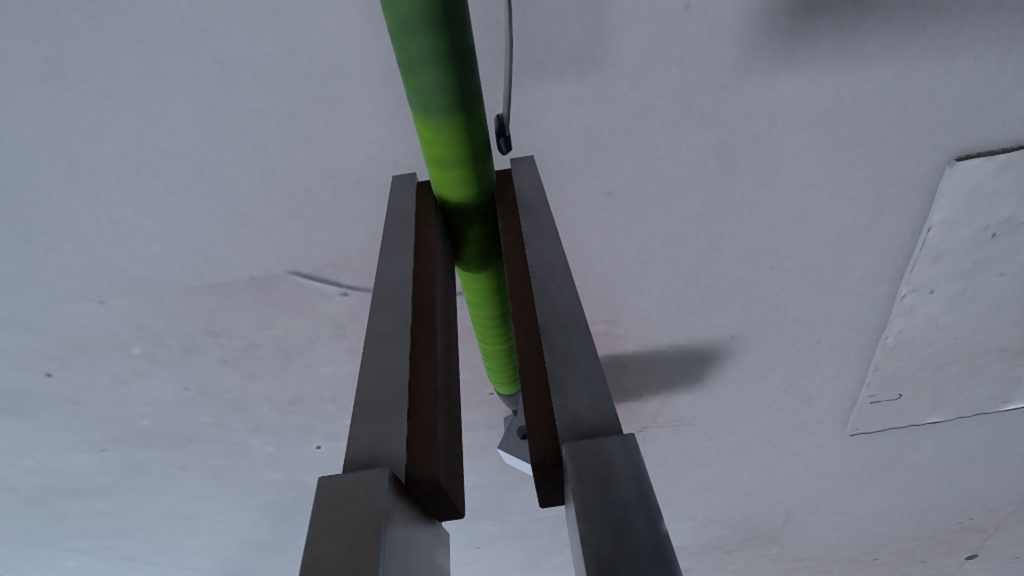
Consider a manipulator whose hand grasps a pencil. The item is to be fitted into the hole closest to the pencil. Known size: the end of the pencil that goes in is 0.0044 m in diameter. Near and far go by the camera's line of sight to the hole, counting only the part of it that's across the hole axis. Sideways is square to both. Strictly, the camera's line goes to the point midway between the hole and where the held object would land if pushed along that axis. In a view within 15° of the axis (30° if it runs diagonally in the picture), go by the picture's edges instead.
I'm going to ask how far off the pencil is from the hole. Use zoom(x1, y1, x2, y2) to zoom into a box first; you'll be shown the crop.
zoom(460, 380, 580, 500)
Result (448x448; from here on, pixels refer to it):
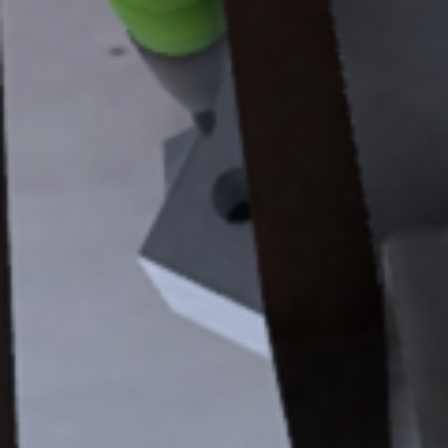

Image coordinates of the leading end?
[207, 136]

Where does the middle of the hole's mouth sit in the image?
[237, 195]

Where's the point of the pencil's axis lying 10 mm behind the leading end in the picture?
[196, 81]

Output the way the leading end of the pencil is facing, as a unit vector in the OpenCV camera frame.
[0.09, 0.62, 0.78]

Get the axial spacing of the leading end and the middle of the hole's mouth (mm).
25.4 mm

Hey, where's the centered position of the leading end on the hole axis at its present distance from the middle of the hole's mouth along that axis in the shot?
[199, 107]

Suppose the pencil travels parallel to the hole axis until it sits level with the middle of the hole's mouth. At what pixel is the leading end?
[245, 221]

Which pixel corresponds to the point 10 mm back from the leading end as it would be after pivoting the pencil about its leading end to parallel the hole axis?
[189, 95]

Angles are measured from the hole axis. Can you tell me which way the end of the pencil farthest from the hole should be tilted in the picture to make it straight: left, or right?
Left

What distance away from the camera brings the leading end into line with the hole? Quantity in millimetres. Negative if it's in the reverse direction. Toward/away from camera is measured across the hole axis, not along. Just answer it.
+2.5

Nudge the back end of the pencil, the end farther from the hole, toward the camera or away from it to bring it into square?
Toward the camera

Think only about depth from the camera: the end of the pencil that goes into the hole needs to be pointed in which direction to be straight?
Away from the camera
